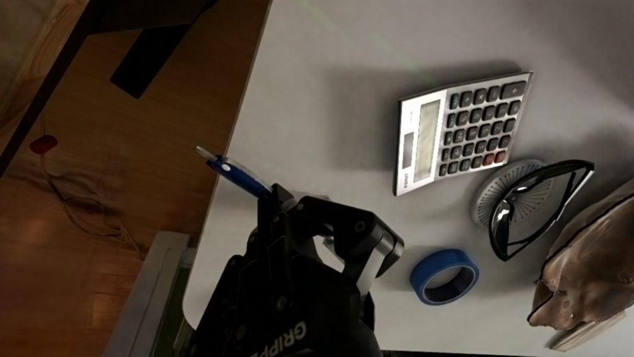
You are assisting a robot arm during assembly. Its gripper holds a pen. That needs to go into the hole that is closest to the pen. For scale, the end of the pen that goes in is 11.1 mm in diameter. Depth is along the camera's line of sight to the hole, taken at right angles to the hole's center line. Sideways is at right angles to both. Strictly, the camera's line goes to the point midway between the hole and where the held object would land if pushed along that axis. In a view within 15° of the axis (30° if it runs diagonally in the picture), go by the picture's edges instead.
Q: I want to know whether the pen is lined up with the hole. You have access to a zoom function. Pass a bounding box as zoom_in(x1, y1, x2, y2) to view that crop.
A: zoom_in(290, 200, 390, 300)
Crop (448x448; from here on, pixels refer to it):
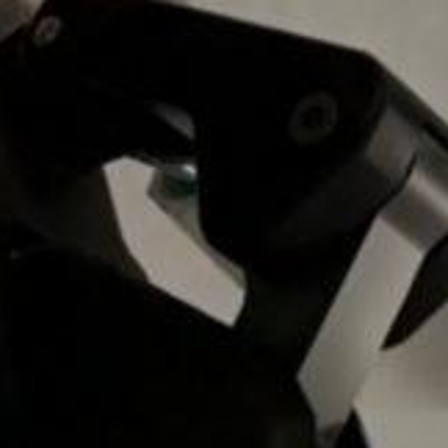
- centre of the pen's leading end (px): [197, 176]
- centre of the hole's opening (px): [188, 171]
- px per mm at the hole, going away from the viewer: 3.4
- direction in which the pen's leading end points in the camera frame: [0.64, 0.52, 0.57]
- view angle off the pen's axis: 45 degrees
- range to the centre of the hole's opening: 25.5 cm
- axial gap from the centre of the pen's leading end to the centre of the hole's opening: 0.5 mm
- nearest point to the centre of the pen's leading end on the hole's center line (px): [187, 169]
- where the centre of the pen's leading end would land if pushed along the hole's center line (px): [198, 177]
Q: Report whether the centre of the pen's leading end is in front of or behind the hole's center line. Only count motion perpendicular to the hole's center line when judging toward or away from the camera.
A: in front
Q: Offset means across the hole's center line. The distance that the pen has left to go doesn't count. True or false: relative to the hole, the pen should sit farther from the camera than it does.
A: True
